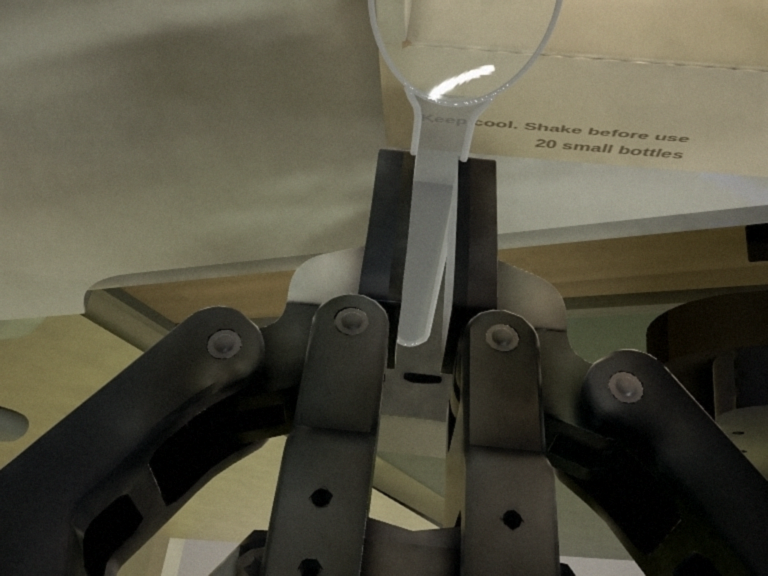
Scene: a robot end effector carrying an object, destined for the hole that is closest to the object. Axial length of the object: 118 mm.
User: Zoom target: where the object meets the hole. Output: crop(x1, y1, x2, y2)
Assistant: crop(310, 240, 490, 420)
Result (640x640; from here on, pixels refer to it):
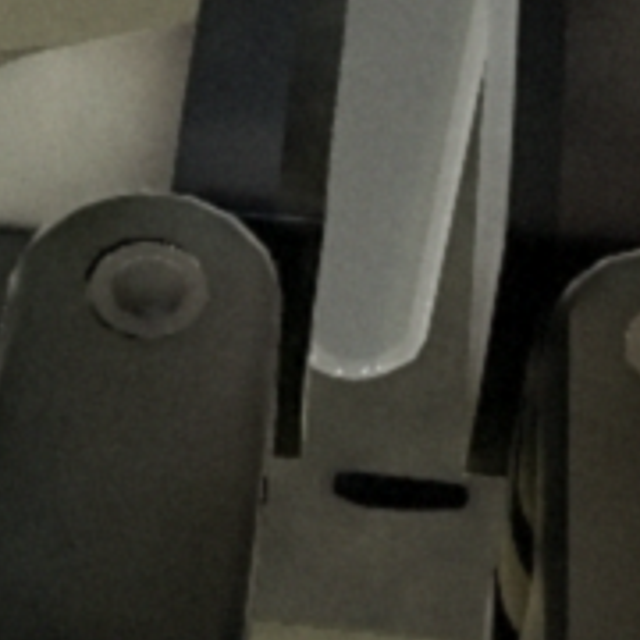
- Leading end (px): (345, 369)
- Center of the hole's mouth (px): (399, 493)
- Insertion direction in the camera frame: [-0.04, 0.43, 0.90]
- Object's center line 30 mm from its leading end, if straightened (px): (375, 195)

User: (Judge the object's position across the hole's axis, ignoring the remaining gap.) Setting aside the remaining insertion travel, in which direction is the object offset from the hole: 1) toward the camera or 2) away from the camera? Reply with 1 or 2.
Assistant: 1

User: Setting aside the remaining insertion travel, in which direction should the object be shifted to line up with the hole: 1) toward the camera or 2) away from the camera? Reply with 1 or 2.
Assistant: 2
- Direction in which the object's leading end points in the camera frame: [-0.07, 0.59, 0.80]
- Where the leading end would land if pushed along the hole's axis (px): (322, 508)

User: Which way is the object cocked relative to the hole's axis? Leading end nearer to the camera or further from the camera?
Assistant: Nearer

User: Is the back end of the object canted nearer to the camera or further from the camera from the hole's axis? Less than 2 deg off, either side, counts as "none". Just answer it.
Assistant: Further
